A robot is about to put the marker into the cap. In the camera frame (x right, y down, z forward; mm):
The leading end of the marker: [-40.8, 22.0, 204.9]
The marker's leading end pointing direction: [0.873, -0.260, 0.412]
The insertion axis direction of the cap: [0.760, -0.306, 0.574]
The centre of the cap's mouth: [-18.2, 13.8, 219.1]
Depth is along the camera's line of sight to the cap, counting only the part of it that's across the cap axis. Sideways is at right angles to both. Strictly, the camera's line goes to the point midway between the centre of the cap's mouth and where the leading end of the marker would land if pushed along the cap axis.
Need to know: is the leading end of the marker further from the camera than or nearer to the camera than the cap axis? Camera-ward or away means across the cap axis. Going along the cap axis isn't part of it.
Further

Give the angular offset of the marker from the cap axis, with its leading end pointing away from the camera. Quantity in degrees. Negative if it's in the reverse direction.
-10

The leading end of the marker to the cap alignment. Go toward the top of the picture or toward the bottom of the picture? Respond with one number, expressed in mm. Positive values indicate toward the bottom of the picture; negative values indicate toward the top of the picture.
0.9

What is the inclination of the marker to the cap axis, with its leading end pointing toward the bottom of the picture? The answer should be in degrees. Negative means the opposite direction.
5
